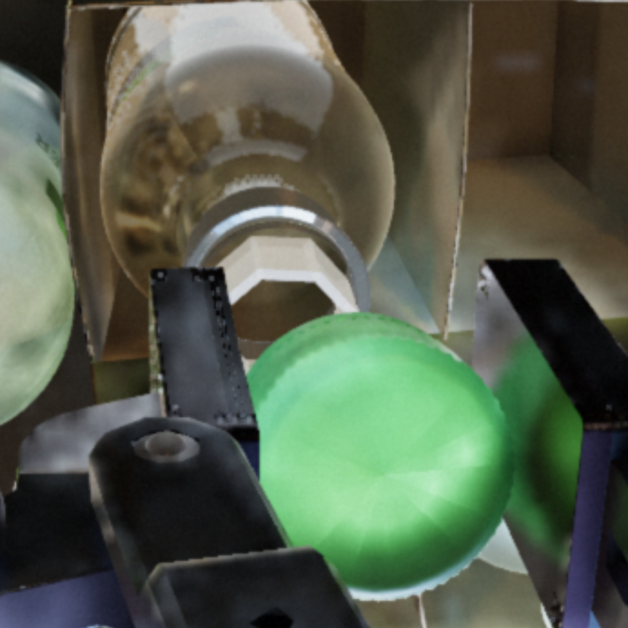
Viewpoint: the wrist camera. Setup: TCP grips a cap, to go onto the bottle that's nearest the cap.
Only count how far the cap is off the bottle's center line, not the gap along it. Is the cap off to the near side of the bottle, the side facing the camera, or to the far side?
near

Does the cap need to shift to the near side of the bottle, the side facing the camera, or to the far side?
far

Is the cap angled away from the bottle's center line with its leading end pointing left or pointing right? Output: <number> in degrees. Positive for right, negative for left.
-5

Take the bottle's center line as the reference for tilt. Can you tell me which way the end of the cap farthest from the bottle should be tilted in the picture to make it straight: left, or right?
Left

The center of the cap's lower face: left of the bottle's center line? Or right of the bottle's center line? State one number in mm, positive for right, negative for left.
+4.8

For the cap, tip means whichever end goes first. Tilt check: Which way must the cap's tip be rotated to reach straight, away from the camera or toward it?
The tip must be rotated 12° toward the camera.

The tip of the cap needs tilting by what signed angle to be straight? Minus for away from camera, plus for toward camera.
+12°
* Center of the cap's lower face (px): (352, 436)
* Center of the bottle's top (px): (283, 341)
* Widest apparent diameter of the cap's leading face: 253 px
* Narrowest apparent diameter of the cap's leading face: 241 px
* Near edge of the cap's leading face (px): (318, 317)
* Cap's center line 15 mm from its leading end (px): (378, 470)
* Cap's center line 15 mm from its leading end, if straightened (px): (373, 503)
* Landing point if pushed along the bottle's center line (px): (307, 286)
